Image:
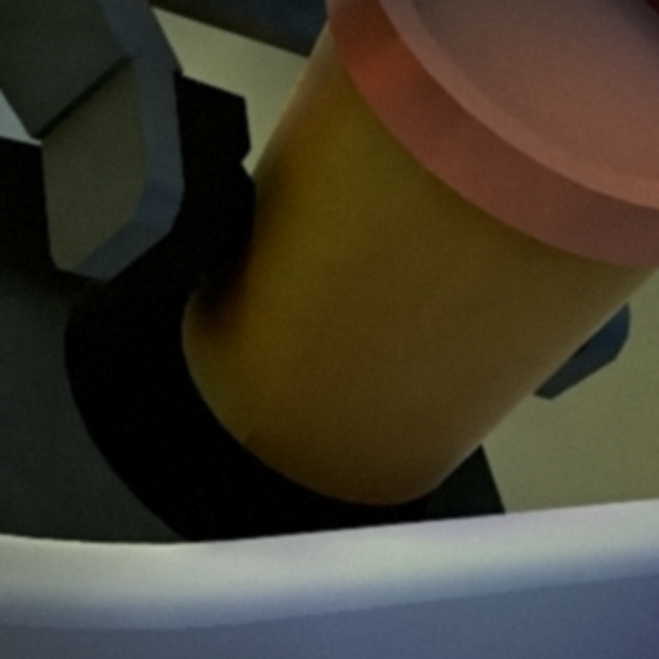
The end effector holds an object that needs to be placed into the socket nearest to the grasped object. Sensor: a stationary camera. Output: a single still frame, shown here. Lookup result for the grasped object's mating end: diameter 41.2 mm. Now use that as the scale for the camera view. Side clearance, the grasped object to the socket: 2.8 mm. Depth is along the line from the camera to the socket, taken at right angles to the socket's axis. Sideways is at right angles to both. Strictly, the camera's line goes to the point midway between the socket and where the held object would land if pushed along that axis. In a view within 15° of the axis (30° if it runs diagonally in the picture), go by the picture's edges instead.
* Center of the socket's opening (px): [250, 416]
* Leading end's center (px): [321, 381]
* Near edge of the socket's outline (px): [160, 520]
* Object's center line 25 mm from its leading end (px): [432, 231]
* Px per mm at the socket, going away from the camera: 5.6
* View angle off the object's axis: 52 degrees
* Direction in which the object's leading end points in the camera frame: [-0.45, 0.64, 0.62]
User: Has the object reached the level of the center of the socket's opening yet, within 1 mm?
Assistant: No
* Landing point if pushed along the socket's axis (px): [288, 420]
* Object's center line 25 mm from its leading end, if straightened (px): [445, 237]
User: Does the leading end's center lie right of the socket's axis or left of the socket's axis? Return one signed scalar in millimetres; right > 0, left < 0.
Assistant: 3
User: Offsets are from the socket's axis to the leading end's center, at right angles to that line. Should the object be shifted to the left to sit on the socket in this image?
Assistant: Yes
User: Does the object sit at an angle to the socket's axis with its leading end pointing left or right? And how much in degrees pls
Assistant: 3 degrees right
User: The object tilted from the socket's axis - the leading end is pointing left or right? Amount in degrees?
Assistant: 3 degrees right
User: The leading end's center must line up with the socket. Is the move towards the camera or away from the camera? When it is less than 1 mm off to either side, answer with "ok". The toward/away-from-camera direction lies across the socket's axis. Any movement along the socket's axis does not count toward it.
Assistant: Towards
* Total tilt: 4 degrees
